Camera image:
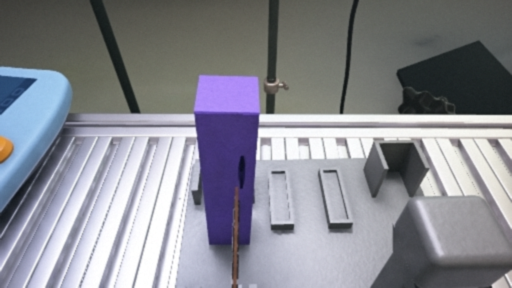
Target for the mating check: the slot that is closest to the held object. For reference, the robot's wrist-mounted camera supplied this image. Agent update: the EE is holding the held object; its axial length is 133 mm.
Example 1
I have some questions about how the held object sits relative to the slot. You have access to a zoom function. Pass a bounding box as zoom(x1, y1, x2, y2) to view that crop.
zoom(110, 58, 340, 288)
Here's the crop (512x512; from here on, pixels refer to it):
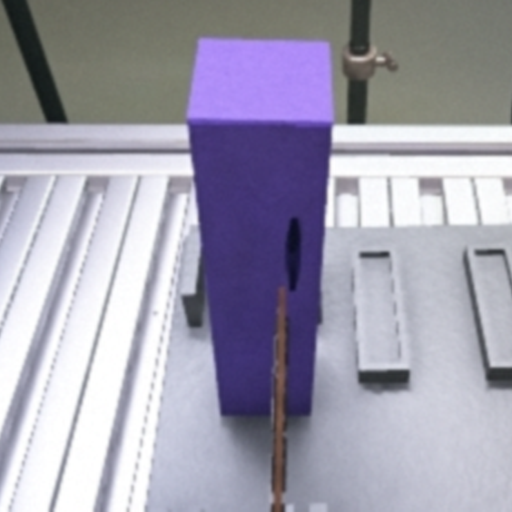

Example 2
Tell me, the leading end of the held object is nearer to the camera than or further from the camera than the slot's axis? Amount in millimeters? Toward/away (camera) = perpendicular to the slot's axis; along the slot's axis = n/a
2.8 mm nearer

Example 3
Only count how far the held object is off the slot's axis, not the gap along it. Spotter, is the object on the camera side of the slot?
Yes

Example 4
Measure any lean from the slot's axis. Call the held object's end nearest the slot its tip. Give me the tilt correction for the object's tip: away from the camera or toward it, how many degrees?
Away from the camera, 21°

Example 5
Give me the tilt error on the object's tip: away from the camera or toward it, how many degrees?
Toward the camera, 21°

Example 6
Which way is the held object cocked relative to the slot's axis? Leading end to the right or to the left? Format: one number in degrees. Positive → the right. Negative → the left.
0

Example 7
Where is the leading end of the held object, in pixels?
[282, 303]

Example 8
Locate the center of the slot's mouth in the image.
[293, 256]

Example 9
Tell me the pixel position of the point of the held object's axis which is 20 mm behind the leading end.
[280, 386]

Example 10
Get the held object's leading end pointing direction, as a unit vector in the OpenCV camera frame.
[0.00, -0.92, 0.39]

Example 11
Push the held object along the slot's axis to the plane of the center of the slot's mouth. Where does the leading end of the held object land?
[283, 249]

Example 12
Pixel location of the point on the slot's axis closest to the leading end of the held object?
[292, 309]
